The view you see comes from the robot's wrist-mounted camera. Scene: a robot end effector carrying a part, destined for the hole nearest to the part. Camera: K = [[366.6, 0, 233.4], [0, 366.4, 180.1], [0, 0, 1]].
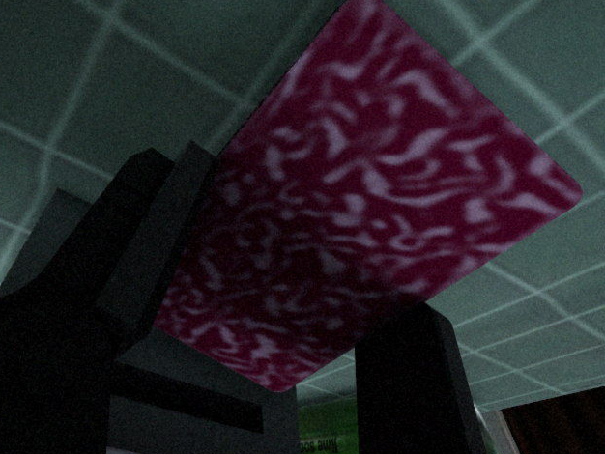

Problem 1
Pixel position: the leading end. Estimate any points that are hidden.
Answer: (194, 347)
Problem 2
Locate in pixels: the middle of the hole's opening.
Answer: (181, 396)
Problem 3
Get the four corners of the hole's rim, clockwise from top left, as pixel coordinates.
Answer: (84, 351), (263, 405), (263, 434), (73, 384)
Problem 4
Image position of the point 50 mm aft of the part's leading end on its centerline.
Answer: (321, 237)
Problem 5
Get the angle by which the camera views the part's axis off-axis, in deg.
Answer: 42.3 degrees
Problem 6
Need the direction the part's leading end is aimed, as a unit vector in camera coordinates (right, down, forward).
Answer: [-0.59, 0.67, 0.45]
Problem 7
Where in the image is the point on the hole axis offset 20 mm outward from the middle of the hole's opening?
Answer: (220, 378)
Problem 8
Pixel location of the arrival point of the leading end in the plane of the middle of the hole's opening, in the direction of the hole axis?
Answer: (161, 366)
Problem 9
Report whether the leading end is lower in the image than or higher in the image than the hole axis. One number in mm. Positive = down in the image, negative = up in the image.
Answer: -9.9
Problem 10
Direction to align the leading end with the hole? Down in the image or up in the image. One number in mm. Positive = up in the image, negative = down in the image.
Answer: -9.9
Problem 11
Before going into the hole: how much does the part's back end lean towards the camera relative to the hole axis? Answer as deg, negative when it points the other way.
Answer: -4.3
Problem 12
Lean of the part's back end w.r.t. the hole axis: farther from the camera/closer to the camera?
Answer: Farther
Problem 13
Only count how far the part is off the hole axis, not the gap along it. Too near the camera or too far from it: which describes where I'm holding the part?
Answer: Too near the camera.
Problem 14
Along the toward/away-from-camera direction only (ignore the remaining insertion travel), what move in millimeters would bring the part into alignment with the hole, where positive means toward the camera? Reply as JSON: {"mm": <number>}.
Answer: {"mm": -2.9}
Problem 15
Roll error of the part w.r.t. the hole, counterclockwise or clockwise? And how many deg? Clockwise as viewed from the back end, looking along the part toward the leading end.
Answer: Clockwise, 10.5 degrees
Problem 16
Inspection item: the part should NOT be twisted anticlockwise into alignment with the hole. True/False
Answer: False
